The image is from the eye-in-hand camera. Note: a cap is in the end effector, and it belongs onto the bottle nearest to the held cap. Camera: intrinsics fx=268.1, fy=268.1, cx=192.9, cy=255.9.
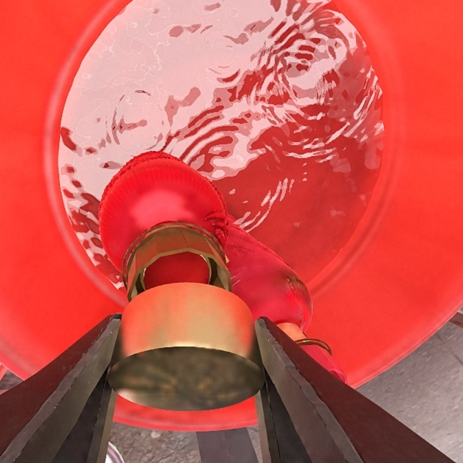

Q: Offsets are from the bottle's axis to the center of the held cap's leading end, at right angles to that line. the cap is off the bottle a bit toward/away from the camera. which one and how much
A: away, 5 mm

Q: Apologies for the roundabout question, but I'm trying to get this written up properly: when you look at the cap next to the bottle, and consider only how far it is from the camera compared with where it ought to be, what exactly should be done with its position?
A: Move it closer to the camera

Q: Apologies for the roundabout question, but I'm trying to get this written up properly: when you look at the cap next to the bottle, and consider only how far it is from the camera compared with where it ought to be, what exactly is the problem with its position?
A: It's too far from the camera

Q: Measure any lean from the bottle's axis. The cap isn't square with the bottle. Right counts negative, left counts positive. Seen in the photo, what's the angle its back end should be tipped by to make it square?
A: -13°

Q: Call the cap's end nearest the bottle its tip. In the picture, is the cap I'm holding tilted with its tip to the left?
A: No

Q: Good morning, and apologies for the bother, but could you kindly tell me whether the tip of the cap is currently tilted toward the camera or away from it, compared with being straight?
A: Toward

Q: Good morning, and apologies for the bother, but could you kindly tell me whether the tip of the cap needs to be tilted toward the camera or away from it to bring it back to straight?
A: Away
